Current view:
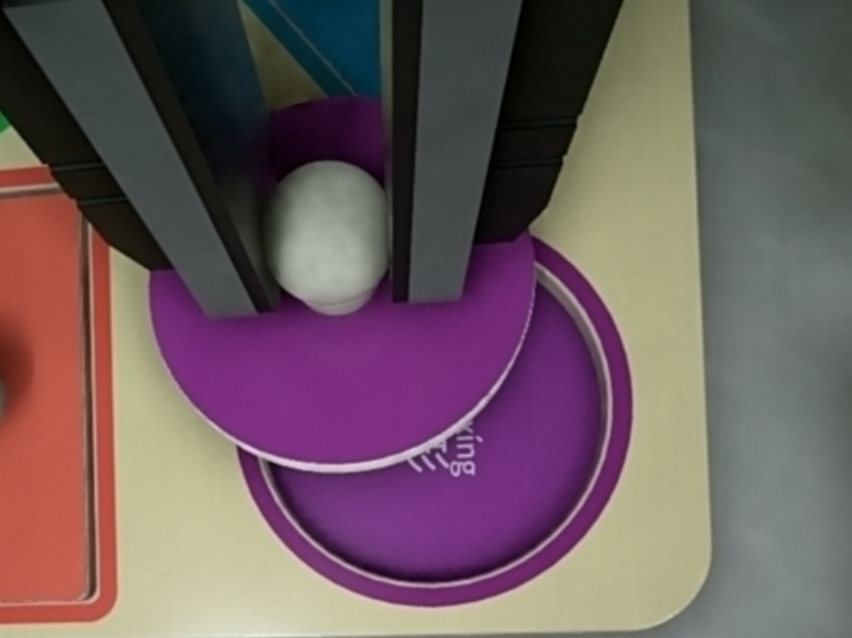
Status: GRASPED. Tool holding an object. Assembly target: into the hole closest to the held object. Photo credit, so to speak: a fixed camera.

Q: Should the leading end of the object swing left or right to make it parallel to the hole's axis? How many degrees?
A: 1° right

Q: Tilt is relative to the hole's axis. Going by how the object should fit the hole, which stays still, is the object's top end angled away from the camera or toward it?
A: The top end is angled 5 degrees away from the camera.

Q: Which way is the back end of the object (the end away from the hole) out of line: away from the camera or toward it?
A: Away from the camera

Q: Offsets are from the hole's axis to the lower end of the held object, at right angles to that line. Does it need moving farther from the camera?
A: No.

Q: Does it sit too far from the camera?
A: Yes.

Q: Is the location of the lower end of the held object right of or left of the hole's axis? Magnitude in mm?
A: 8.0 mm left

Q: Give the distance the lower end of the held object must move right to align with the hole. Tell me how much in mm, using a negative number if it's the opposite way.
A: 8.0
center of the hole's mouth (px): (427, 408)
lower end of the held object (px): (340, 289)
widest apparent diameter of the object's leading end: 375 px
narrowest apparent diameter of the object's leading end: 350 px
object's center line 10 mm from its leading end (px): (329, 240)
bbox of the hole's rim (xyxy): [258, 238, 607, 583]
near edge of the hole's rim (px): (455, 582)
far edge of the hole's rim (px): (400, 236)
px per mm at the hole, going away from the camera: 8.1

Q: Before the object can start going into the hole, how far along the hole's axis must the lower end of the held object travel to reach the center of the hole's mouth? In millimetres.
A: Unclear when looking along the axis: roughly 5 to 16 mm. A look from the side would help.
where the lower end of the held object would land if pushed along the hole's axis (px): (347, 313)
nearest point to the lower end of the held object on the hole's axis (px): (428, 393)
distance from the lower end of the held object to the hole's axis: 15.7 mm
